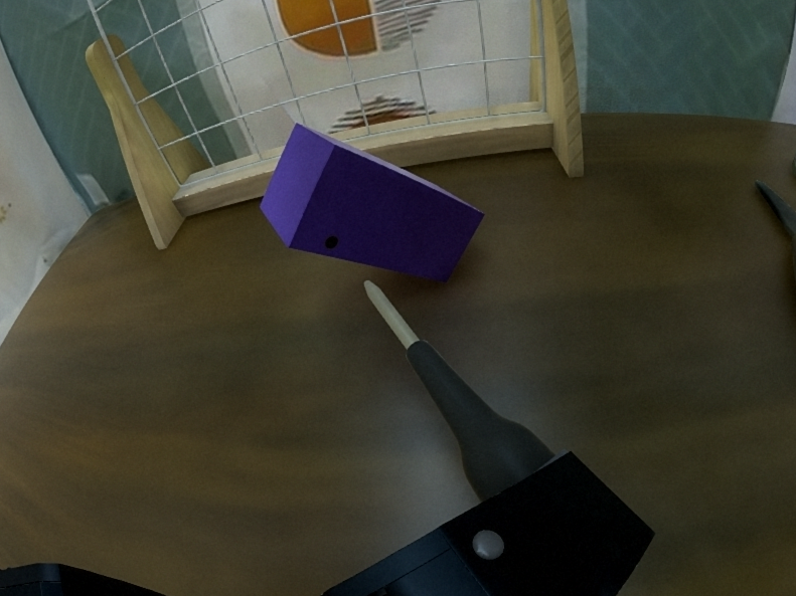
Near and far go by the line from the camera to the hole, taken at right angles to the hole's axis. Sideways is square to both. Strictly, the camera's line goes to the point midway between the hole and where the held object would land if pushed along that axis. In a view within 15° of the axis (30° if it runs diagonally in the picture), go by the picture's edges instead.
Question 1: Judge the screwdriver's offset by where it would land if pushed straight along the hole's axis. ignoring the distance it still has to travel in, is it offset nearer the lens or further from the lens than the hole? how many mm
further from the lens, 2 mm

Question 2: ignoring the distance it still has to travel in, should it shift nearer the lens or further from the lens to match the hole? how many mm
nearer the lens, 2 mm

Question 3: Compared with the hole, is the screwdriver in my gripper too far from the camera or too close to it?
It's too far from the camera.

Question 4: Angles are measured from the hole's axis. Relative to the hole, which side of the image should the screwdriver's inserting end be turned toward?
Left

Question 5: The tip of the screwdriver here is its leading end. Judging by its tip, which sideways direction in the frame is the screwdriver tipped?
Right
